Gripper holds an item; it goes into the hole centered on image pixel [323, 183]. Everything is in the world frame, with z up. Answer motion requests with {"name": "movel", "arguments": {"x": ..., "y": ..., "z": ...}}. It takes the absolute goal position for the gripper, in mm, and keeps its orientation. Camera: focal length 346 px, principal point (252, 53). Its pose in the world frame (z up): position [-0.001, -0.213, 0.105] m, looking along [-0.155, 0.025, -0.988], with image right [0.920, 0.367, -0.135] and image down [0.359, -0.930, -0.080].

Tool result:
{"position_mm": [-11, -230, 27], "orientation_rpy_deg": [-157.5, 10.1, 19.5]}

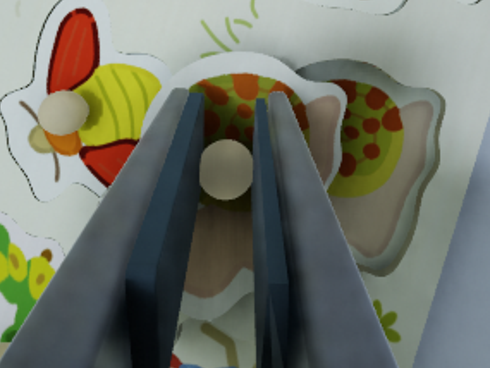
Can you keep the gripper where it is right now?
{"name": "movel", "arguments": {"x": -11, "y": -230, "z": 27}}

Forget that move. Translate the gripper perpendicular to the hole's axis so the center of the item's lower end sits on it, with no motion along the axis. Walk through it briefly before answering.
Now at [-11, -230, 27]
Move by [24, 8, 0]
x: -11 + 24 = 13
y: -230 + 8 = -222
z: 27 + 0 = 27
Answer: {"name": "movel", "arguments": {"x": 13, "y": -222, "z": 27}}
